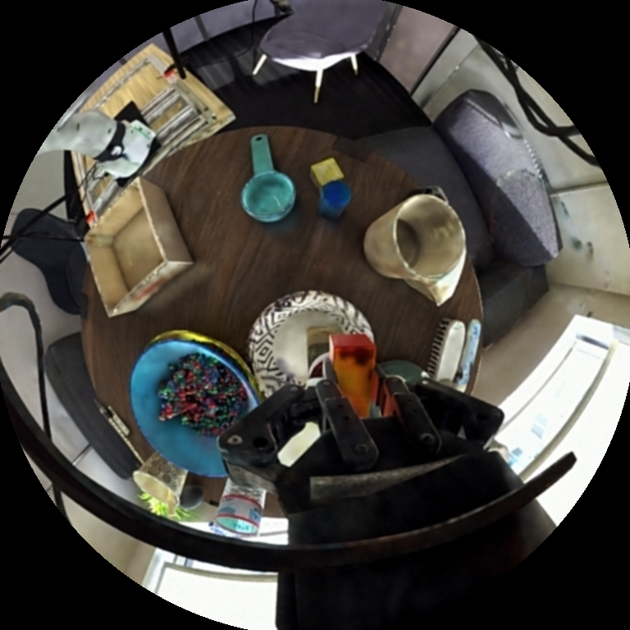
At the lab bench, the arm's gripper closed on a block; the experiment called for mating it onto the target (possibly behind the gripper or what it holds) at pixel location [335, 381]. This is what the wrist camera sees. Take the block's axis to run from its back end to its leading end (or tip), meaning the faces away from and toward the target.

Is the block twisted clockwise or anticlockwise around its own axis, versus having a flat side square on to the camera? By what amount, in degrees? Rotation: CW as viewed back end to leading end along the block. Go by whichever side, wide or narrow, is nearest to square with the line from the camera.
21 degrees clockwise
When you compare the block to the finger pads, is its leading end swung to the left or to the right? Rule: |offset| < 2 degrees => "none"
none
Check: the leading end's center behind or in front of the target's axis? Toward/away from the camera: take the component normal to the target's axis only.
In front
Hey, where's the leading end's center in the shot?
(346, 368)
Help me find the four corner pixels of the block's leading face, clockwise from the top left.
(329, 334), (365, 333), (361, 398), (328, 399)
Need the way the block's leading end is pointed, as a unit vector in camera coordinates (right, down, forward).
[-0.02, -0.20, 0.98]
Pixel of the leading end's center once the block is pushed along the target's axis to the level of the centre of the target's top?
(346, 368)
